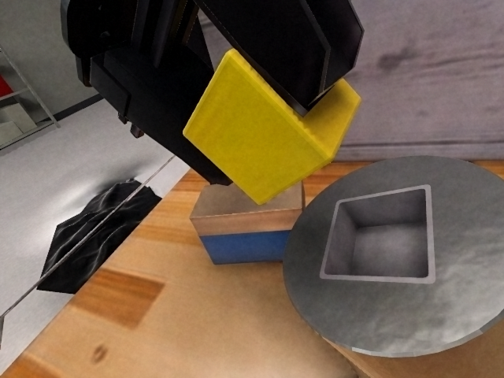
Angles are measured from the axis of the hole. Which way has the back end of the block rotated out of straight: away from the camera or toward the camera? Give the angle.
Away from the camera, 15°
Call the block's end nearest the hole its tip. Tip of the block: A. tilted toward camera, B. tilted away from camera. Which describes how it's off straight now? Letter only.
A
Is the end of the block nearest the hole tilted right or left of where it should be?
right
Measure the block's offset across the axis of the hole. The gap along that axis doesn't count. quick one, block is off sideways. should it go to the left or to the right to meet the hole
to the right
